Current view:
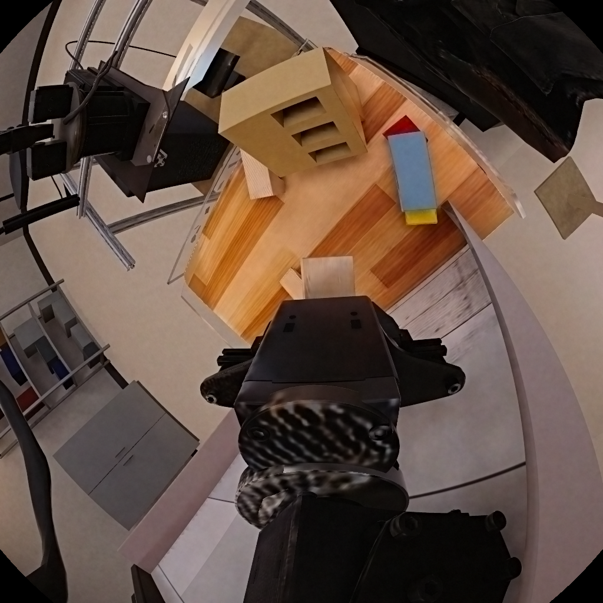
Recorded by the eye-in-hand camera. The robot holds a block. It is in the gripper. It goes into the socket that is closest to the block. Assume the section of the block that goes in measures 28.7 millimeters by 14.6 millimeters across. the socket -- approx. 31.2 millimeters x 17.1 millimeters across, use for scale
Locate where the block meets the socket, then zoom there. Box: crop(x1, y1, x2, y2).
crop(130, 70, 430, 370)
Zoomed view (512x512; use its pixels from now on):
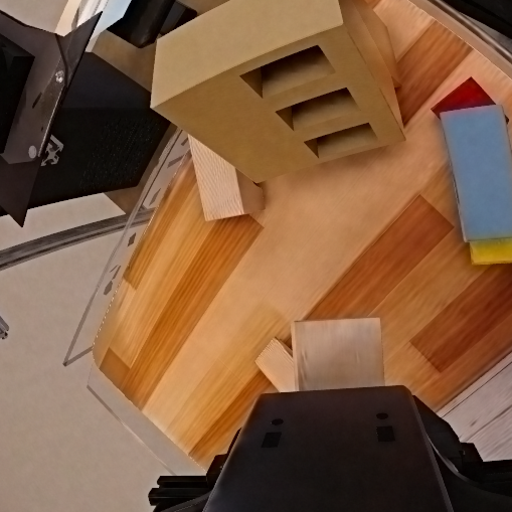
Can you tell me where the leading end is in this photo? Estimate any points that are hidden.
(334, 319)
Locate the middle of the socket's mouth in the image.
(318, 110)
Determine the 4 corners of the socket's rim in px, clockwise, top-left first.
(274, 111), (346, 87), (361, 110), (293, 131)
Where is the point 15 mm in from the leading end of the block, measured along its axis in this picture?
(337, 363)
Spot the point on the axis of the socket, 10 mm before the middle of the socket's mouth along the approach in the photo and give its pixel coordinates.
(320, 128)
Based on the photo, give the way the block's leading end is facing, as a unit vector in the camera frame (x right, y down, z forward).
[-0.07, -0.99, -0.07]
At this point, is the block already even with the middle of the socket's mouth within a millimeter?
No
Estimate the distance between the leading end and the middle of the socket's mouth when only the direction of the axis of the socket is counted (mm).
90
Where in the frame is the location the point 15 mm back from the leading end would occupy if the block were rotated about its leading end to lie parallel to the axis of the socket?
(337, 363)
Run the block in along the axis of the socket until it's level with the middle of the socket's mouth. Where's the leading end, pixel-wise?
(310, 107)
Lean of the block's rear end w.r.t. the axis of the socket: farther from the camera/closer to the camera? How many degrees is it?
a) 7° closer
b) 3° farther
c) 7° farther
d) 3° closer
c
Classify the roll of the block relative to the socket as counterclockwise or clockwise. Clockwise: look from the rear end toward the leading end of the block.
Clockwise
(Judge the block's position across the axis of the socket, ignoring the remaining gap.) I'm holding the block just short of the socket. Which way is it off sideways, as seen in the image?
Left.
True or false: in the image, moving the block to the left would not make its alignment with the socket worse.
False
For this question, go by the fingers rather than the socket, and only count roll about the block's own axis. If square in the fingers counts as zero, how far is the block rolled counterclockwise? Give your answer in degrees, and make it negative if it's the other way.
-12
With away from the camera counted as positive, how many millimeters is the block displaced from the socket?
-3 mm
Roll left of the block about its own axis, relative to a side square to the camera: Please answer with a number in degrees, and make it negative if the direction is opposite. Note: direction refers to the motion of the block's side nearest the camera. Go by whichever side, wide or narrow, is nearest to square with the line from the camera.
-11
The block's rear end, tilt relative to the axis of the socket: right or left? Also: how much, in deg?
1° left
